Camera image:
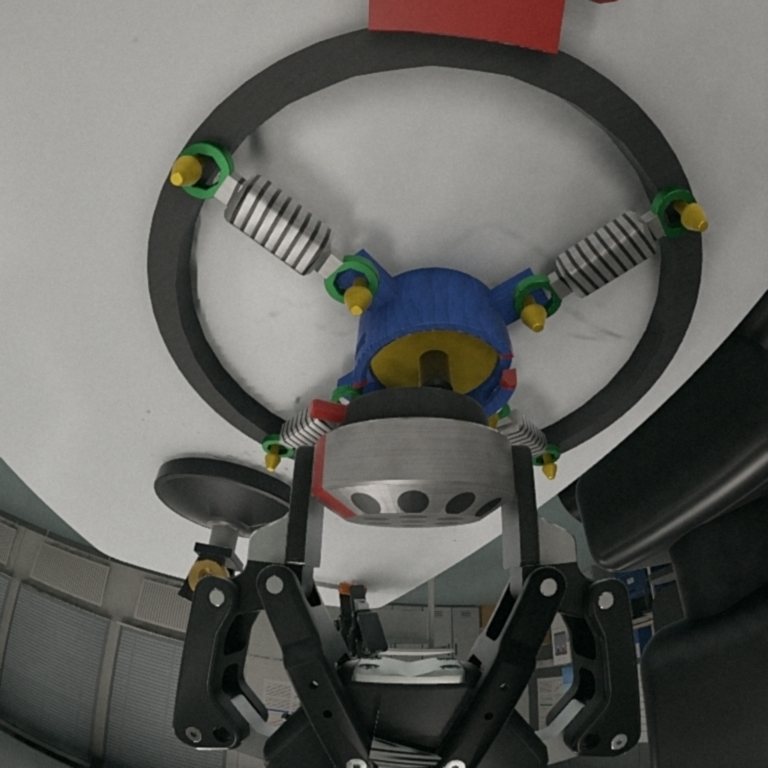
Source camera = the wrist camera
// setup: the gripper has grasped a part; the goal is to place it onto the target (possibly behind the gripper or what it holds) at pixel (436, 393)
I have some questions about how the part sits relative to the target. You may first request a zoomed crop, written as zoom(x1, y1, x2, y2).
zoom(280, 260, 590, 570)
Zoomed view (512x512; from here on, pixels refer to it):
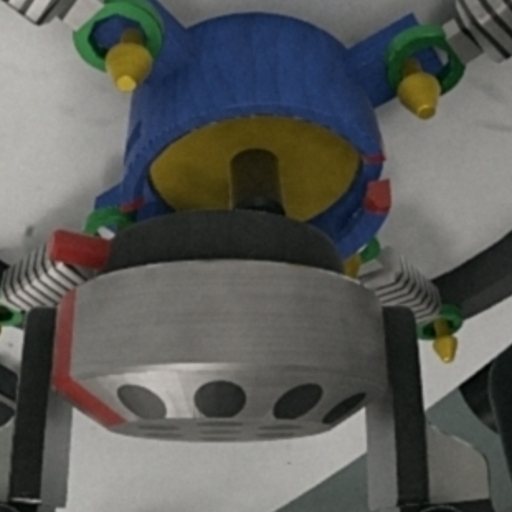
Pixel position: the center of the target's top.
(258, 220)
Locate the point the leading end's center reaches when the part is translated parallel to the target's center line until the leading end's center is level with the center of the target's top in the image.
(218, 215)
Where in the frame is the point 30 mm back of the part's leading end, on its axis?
(219, 405)
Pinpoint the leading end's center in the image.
(219, 258)
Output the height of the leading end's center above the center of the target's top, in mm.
11.2 mm
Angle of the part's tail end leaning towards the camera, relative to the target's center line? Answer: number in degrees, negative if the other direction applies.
-15
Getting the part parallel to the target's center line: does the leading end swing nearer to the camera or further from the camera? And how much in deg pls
further, 15°
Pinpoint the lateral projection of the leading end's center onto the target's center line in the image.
(261, 262)
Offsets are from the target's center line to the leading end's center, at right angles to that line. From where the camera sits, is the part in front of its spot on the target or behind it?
in front
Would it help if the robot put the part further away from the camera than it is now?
Yes
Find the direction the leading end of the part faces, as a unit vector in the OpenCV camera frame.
[0.02, -0.90, 0.44]
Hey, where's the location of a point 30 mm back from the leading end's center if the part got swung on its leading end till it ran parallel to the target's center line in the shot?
(221, 393)
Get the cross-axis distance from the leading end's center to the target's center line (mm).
8.7 mm
